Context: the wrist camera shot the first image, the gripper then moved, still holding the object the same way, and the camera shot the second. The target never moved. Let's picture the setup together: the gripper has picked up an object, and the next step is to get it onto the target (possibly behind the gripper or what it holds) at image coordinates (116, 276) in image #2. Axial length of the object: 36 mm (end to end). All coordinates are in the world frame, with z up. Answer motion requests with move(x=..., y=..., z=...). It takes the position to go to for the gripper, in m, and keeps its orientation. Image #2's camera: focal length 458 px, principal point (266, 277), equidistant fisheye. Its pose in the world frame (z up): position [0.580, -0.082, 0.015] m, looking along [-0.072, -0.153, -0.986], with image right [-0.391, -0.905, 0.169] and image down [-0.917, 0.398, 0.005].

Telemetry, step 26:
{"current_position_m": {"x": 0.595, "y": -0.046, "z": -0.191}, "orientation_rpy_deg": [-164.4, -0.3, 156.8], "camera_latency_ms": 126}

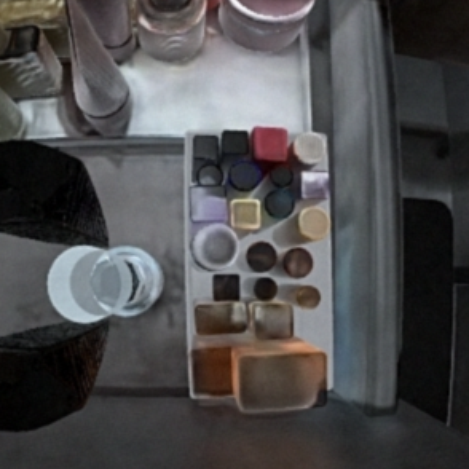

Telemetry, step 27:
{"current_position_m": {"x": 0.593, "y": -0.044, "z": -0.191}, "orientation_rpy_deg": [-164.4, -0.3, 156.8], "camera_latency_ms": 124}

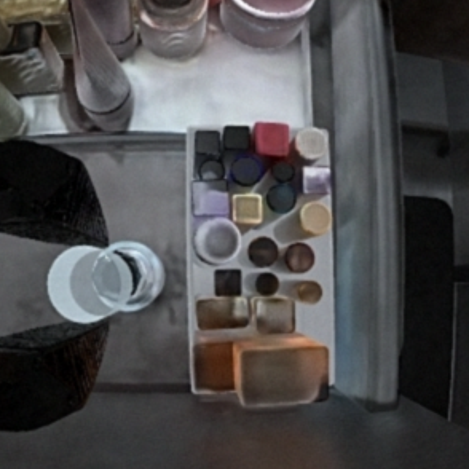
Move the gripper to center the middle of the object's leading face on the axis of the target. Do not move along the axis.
move(x=0.594, y=-0.050, z=-0.191)
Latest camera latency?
124 ms
